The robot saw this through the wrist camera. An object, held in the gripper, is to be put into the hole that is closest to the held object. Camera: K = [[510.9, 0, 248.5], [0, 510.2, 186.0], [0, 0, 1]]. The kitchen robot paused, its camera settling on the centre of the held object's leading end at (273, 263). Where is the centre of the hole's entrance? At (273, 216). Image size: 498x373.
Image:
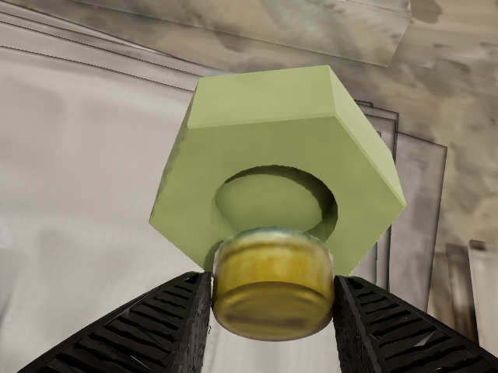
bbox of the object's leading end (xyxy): [213, 226, 332, 294]
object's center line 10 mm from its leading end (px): (272, 300)
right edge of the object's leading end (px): (332, 264)
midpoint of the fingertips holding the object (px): (272, 284)
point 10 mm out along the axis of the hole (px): (273, 244)
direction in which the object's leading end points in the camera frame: [0.03, -0.73, 0.69]
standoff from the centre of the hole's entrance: 1.17 cm
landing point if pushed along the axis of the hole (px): (273, 229)
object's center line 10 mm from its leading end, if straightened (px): (272, 296)
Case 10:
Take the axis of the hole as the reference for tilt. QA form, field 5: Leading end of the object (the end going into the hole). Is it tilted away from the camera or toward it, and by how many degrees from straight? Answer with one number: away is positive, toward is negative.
-8°
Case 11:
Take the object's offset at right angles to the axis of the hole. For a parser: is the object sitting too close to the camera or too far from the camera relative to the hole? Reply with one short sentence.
It is too far from the camera.
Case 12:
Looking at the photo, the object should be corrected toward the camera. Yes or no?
Yes
